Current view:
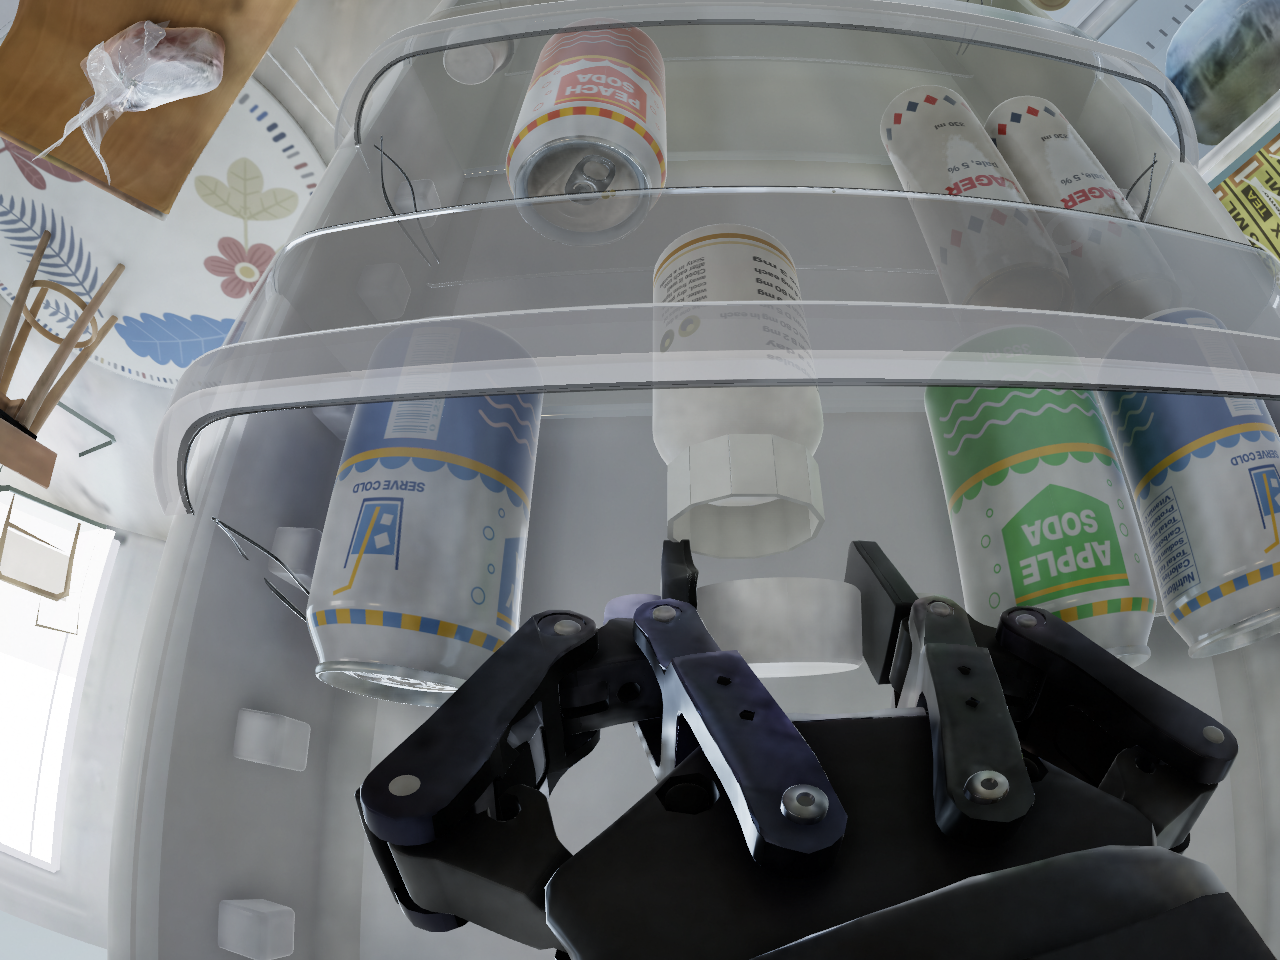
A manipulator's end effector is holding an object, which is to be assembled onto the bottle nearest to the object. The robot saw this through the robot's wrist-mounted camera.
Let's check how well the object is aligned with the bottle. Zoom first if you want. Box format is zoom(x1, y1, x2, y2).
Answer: zoom(530, 370, 900, 740)
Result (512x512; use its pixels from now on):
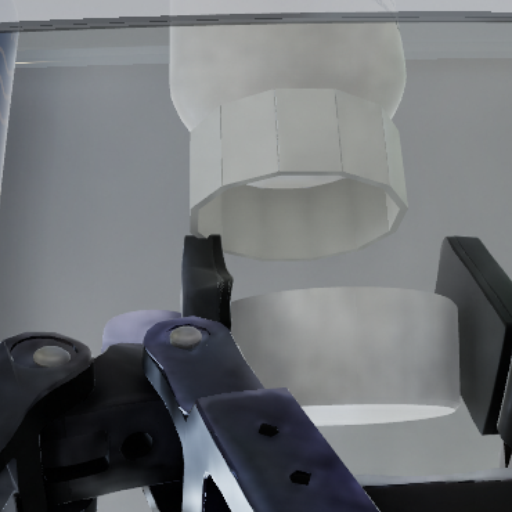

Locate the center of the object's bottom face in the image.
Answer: (335, 314)

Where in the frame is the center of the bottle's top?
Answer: (297, 221)

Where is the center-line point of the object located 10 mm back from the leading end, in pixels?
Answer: (336, 368)

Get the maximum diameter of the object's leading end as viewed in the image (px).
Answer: 244

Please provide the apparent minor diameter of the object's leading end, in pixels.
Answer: 48

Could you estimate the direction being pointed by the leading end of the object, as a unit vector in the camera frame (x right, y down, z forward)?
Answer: [0.03, -0.93, 0.37]

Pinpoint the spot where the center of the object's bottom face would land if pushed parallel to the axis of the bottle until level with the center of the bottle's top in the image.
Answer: (331, 249)

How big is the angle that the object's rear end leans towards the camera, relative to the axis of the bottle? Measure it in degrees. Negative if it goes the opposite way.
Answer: -6.4

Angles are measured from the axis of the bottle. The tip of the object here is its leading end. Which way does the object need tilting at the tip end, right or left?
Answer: Left

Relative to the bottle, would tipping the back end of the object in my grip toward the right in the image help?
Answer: Yes

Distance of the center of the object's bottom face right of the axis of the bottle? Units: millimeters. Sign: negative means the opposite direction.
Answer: 5.8

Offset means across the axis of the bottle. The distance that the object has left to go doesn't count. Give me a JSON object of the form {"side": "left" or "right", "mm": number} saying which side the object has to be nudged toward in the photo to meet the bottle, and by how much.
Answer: {"side": "left", "mm": 5.8}

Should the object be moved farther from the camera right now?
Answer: No
